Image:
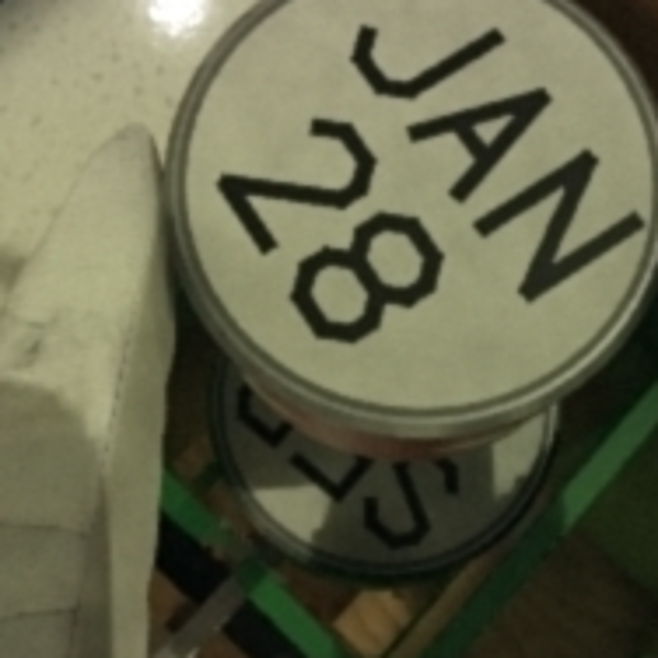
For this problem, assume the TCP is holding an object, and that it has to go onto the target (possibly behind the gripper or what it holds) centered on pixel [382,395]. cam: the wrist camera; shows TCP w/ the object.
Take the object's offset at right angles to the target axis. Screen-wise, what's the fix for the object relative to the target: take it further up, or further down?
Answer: Take it further down on the screen.
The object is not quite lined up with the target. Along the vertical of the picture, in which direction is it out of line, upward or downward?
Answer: Upward
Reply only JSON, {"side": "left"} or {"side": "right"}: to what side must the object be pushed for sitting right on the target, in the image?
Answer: {"side": "left"}
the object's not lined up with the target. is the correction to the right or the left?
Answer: to the left
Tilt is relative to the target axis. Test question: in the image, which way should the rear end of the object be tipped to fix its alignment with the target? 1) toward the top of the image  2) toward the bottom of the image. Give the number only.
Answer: 1
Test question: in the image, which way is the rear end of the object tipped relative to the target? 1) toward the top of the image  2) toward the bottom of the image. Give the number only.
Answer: 2
